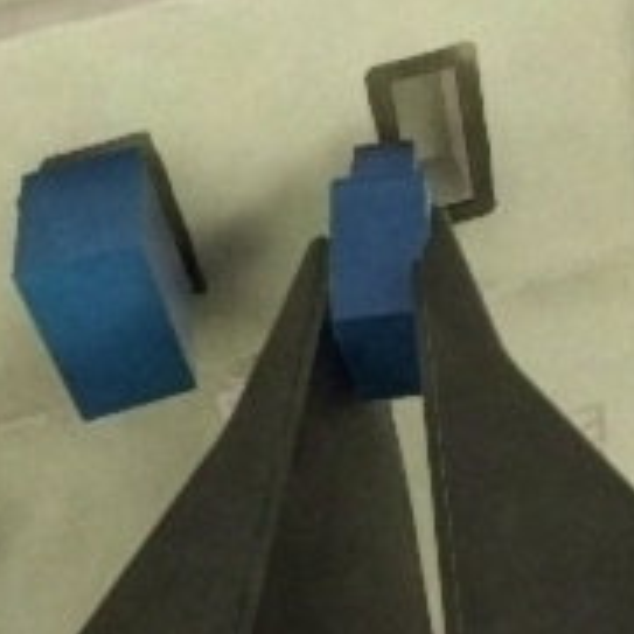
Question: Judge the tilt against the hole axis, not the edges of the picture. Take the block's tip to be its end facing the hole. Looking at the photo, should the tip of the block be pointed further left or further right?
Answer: It should be pointed further left.

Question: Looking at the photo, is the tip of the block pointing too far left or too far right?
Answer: It's pointing too far right.

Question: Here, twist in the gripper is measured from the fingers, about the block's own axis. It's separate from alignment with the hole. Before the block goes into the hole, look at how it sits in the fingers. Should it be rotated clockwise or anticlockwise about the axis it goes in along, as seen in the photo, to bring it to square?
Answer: It should be rotated anticlockwise.

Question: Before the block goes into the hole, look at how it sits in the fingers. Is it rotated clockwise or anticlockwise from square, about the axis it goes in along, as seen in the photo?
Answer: It's rotated clockwise from square.

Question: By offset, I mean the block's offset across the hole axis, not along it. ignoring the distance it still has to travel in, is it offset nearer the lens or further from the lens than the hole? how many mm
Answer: further from the lens, 3.1 mm

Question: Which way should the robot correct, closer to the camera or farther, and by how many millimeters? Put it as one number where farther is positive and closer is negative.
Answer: -3.1 mm

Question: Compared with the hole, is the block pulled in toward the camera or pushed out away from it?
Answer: Pushed out

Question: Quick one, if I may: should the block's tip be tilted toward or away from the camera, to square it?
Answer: Toward

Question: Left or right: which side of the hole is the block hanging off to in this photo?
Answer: left

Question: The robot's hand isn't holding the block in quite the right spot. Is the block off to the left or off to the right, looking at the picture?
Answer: It's off to the left.
